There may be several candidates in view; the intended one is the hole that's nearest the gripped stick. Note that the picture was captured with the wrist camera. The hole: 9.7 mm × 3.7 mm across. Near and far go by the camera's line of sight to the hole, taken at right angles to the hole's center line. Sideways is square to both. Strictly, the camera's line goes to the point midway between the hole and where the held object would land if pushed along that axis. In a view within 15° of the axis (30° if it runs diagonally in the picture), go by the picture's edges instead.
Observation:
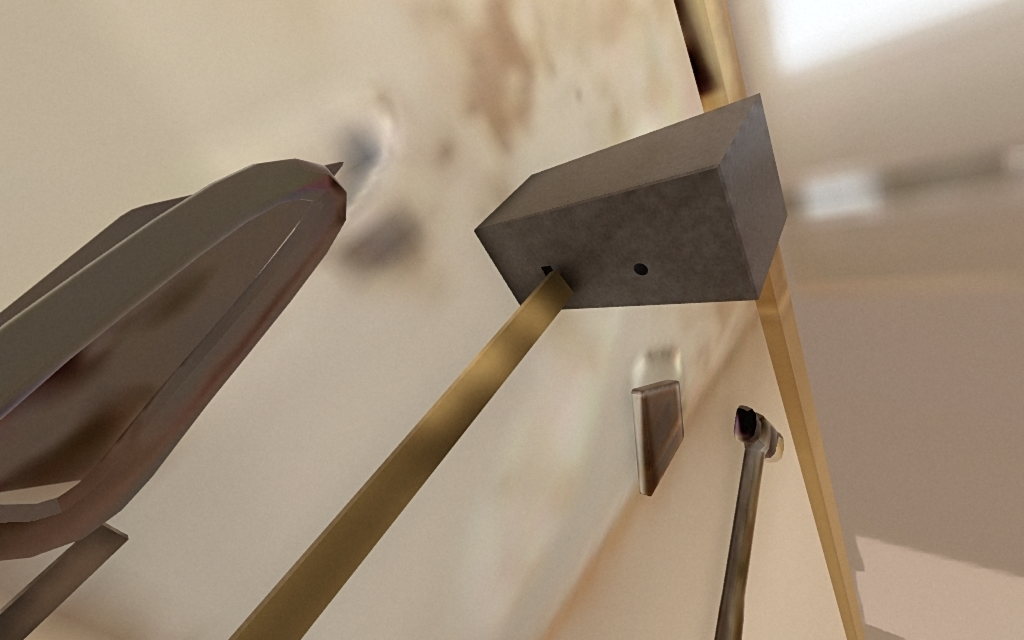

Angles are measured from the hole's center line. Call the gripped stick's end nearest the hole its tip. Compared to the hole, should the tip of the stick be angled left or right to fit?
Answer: Left.
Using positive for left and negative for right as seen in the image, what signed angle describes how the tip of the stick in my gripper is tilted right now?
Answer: -2°
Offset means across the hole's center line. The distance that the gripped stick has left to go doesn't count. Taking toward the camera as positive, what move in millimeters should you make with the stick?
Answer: -2 mm
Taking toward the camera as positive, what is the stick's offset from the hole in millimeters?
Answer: 2 mm
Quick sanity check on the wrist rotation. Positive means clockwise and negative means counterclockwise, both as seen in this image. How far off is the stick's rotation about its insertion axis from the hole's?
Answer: -13°
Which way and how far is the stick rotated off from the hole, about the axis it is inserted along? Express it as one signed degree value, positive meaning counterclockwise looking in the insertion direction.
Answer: +13°
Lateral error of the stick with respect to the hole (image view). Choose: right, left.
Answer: Right
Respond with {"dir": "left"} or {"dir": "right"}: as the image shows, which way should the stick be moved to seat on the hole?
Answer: {"dir": "left"}
